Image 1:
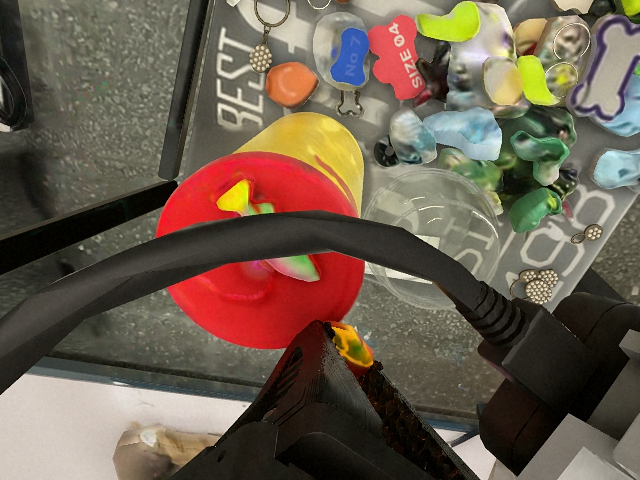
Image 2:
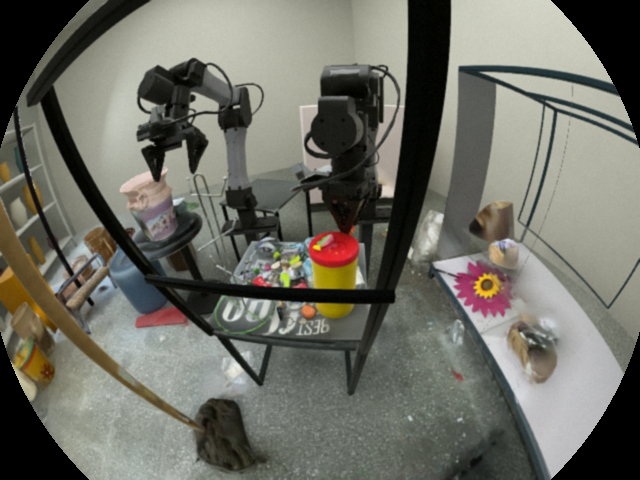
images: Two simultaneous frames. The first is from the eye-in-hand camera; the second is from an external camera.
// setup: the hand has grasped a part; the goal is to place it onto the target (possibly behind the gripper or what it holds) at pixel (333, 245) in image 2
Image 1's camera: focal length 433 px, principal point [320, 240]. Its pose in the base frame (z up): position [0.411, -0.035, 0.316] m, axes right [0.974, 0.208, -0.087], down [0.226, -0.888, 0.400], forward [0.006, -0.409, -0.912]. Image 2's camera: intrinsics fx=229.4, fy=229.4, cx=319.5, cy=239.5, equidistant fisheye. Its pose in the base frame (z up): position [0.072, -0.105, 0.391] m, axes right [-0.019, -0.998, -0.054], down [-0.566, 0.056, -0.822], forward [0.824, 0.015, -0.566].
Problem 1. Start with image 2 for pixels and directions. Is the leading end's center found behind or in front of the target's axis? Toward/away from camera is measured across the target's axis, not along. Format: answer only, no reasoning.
behind

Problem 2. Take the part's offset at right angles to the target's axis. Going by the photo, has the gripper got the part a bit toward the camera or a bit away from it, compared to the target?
A bit away from the camera, 42 mm.
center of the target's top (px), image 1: [257, 264]
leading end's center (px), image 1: [336, 347]
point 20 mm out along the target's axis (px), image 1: [245, 289]
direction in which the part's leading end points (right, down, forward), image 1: [0.09, -0.40, 0.91]
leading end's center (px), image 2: [347, 230]
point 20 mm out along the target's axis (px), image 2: [333, 235]
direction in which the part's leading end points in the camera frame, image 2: [0.05, 0.82, 0.57]
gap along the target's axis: 4 mm
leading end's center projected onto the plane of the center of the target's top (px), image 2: [347, 231]
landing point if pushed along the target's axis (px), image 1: [337, 342]
